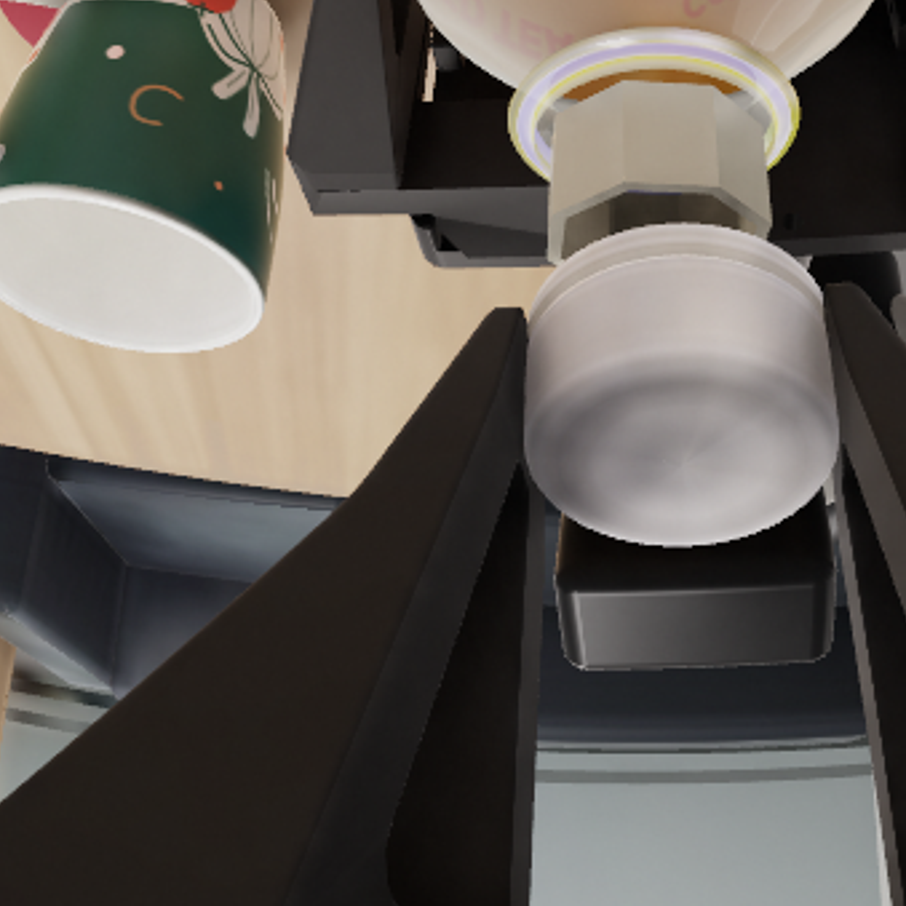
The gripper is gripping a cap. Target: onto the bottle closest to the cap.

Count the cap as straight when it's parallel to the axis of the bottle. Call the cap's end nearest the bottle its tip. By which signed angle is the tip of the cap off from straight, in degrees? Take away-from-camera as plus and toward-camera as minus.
+18°
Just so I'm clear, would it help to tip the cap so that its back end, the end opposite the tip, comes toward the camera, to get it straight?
No
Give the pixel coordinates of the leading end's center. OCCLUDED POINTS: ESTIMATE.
[678, 337]
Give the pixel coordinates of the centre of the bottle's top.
[657, 243]
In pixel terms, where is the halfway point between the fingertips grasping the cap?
[677, 340]
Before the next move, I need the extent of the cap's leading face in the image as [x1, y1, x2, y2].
[526, 222, 828, 434]
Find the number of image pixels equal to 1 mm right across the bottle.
9.7
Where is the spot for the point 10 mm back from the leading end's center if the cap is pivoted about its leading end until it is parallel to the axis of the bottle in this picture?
[681, 431]
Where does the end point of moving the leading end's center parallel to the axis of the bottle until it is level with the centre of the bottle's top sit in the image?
[674, 243]
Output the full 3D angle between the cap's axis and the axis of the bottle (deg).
18 degrees
